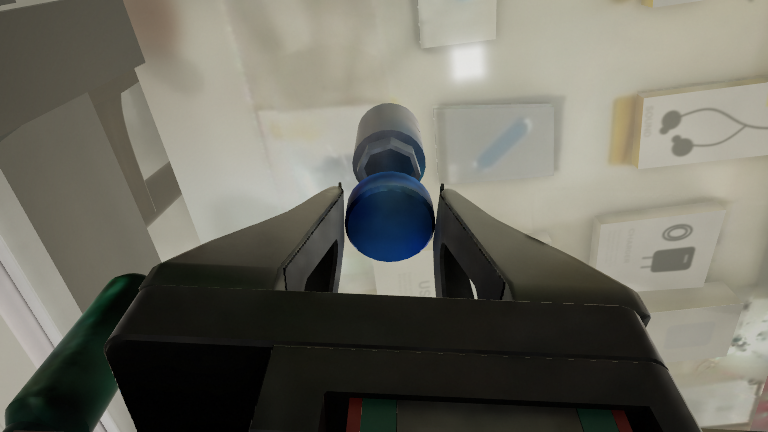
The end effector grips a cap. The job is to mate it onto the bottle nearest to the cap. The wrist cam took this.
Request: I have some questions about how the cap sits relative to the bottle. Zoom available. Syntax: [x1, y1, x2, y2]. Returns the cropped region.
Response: [270, 140, 460, 330]
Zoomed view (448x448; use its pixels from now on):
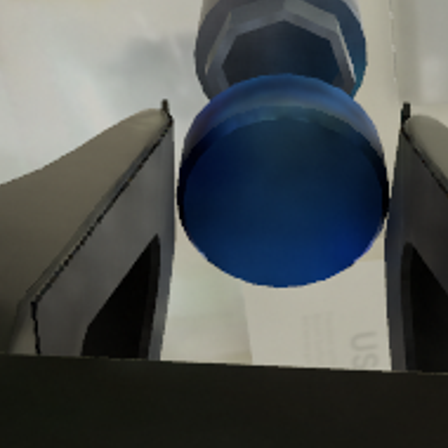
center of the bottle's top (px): (280, 80)
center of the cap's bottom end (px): (282, 166)
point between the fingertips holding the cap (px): (282, 156)
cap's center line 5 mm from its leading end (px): (282, 186)
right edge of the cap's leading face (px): (384, 165)
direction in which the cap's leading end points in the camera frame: [0.00, -0.51, 0.86]
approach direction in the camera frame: [0.01, -0.49, 0.87]
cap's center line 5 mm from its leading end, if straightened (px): (282, 185)
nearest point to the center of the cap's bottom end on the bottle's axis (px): (280, 138)
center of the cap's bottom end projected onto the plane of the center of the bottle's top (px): (282, 106)
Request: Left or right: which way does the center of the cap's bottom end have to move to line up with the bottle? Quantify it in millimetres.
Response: 0 mm
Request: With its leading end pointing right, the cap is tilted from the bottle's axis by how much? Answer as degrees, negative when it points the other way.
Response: 0
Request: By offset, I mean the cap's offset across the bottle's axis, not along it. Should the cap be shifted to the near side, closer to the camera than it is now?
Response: Yes
